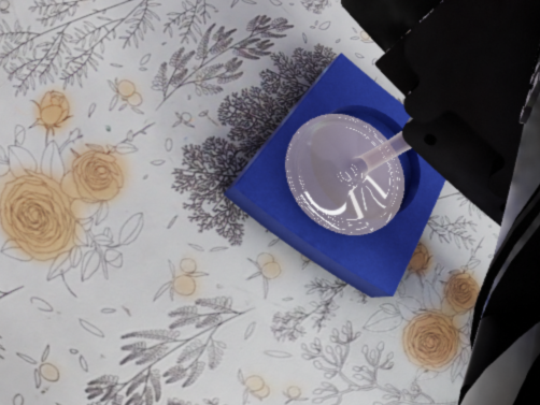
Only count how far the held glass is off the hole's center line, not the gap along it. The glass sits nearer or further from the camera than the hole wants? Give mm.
Nearer, 20.4 mm.

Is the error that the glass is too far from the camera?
No
